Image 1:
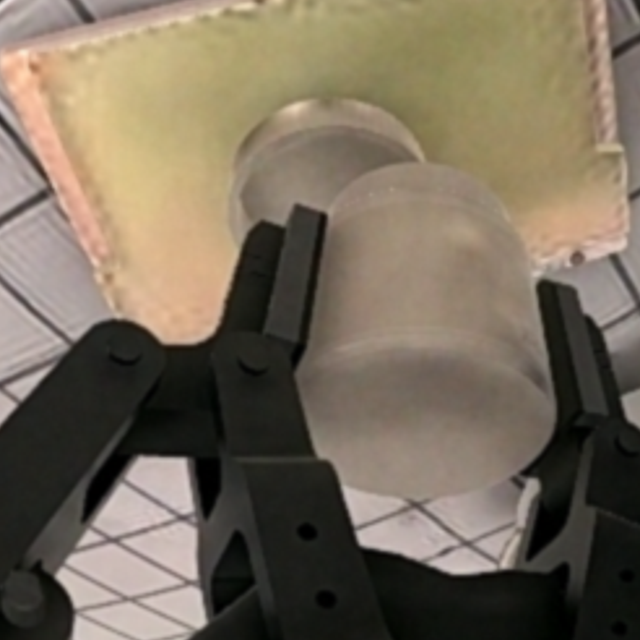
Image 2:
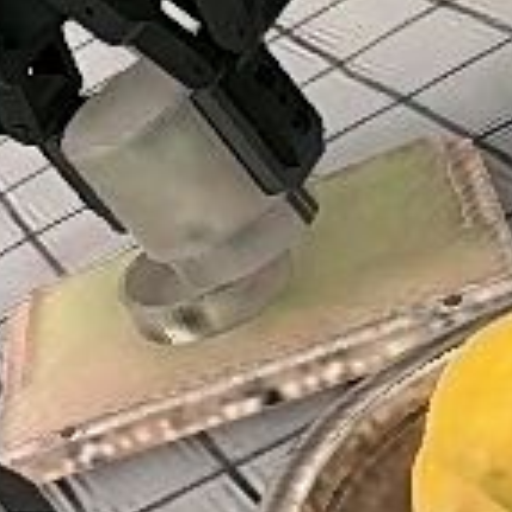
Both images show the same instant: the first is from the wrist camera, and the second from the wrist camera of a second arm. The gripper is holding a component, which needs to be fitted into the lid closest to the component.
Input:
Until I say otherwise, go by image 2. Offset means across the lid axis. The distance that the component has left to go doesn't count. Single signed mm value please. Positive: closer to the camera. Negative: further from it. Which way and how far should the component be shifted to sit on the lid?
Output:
-10.9
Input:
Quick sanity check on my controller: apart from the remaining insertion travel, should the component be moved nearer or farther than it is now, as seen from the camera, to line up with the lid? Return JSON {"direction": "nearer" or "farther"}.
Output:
{"direction": "farther"}
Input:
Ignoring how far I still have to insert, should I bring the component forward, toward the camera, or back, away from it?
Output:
I should bring it back.
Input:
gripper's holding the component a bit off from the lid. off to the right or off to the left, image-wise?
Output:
to the right
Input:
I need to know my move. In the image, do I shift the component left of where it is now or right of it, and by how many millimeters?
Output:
Left of it, 15.4 mm
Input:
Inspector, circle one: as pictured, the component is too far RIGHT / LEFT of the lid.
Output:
Right
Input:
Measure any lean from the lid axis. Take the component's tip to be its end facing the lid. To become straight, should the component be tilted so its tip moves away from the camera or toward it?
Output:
It should be tilted so its tip moves away from the camera.
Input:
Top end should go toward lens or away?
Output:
toward
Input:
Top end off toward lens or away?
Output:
away
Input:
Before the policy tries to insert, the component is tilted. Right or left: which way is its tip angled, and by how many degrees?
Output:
Right, 9.5 degrees
